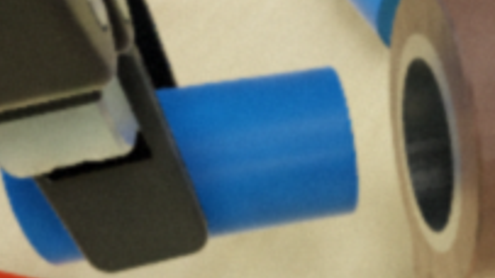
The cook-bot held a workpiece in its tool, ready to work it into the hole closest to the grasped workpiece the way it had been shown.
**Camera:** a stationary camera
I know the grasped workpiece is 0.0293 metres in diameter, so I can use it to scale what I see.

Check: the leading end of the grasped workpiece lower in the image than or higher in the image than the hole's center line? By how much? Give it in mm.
3.6 mm higher

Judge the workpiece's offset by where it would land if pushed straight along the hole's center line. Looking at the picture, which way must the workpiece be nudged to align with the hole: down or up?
Down

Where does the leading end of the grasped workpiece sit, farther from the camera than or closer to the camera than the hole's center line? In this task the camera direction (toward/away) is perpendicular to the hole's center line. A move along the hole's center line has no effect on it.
Farther

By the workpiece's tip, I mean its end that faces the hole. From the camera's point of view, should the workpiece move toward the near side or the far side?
Toward the near side.

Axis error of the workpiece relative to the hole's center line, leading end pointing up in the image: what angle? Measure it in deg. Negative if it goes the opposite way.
0

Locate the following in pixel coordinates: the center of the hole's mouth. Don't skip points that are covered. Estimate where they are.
[425, 148]

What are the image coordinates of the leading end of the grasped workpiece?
[343, 142]

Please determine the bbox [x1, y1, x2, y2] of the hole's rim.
[402, 57, 453, 233]

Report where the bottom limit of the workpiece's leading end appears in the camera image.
[354, 214]

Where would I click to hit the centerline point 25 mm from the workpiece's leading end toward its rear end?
[221, 161]

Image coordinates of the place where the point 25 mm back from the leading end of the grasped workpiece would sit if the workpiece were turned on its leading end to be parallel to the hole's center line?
[221, 162]

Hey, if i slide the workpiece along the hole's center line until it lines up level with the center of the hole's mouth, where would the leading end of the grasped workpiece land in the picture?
[403, 133]
